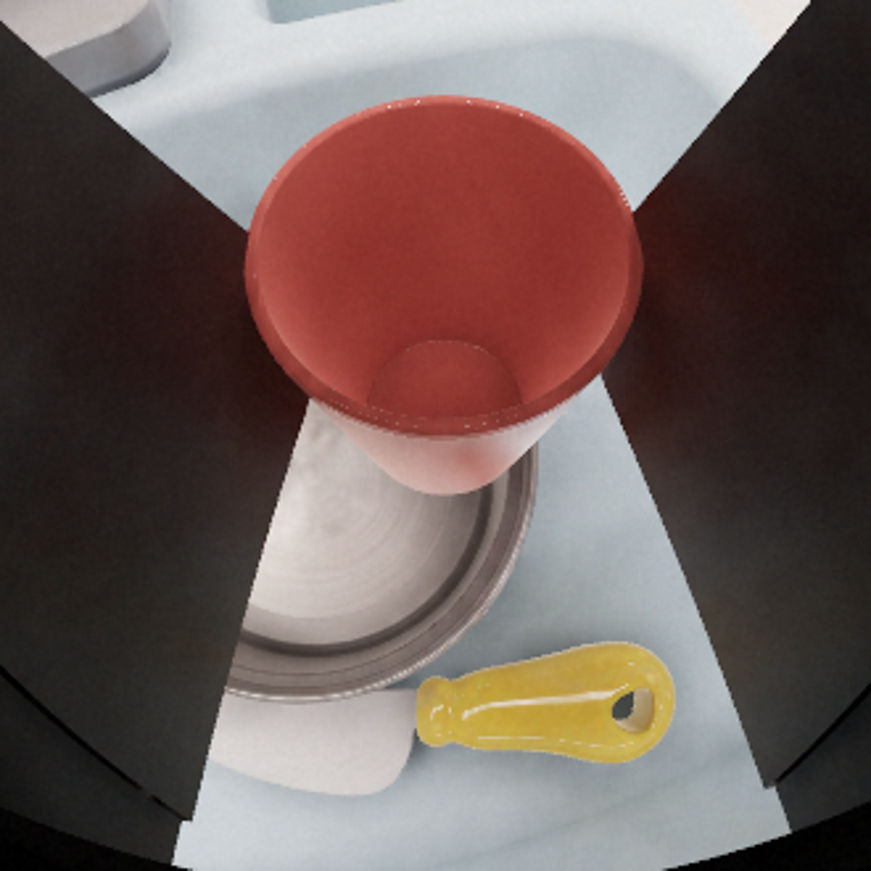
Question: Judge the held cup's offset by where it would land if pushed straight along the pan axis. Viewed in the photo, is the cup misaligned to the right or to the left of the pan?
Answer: Right
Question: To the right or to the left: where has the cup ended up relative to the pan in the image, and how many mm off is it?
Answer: To the right, 31.5 mm
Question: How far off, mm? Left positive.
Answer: -31.5 mm
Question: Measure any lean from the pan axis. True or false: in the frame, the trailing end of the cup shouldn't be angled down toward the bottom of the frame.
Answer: False
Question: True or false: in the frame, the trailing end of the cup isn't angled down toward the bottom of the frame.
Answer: True
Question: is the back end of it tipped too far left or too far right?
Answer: left
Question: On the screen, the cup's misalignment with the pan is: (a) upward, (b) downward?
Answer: (a) upward
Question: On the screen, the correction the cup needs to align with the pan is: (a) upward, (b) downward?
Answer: (b) downward
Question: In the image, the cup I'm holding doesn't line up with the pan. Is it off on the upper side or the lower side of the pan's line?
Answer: upper
